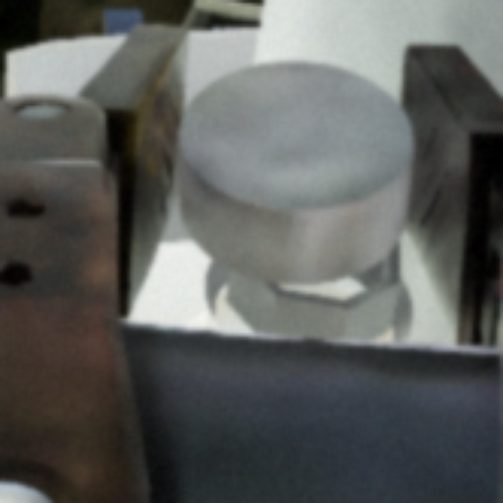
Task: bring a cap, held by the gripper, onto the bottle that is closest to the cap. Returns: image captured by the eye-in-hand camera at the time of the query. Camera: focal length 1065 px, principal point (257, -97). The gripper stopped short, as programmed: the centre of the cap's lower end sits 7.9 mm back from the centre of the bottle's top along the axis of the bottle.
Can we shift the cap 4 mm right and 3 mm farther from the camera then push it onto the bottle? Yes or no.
No. Tilt the cap's rear end 6 degrees right and 6 degrees farther from the camera, pivoting on its bottom. Then make that move, and guide it straight on.
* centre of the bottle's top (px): (317, 244)
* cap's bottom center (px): (293, 200)
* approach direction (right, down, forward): [-0.13, 0.92, 0.37]
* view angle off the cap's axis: 48 degrees
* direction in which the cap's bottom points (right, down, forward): [-0.01, 0.90, 0.44]
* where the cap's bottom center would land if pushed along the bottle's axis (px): (284, 252)
